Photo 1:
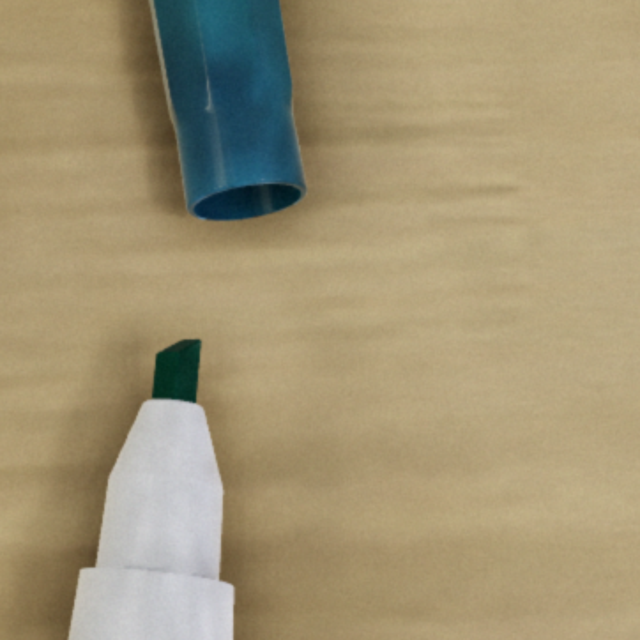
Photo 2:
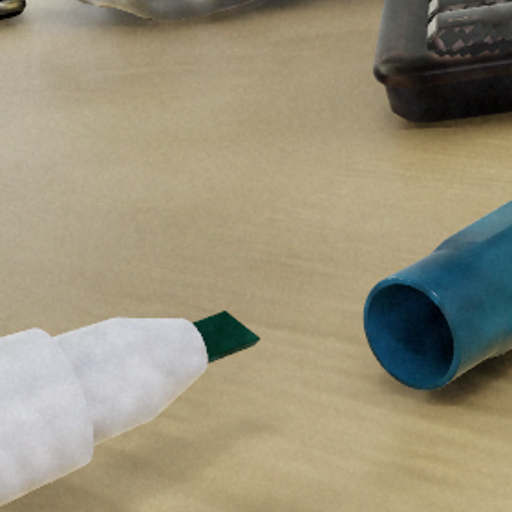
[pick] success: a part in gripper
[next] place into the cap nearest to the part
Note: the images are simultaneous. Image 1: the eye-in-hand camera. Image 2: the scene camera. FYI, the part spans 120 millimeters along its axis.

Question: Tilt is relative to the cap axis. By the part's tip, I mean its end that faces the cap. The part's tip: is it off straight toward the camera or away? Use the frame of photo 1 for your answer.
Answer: Away, by 2°.
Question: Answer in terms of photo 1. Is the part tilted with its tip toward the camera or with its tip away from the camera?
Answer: It's tilted 2° with its tip away from the camera.
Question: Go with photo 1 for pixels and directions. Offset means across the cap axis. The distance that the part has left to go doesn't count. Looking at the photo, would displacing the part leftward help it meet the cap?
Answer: No
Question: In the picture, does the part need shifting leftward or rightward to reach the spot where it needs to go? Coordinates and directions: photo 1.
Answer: It needs shifting rightward.
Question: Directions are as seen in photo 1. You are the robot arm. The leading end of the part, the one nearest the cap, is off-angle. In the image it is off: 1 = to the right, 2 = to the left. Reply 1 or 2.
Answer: 1
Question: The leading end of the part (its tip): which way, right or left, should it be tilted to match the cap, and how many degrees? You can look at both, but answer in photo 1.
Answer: Left, 13°
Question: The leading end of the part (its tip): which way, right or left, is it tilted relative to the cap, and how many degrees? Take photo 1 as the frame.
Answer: Right, 13°
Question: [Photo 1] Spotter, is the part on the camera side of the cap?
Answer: Yes
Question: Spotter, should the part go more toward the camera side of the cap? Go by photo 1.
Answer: No
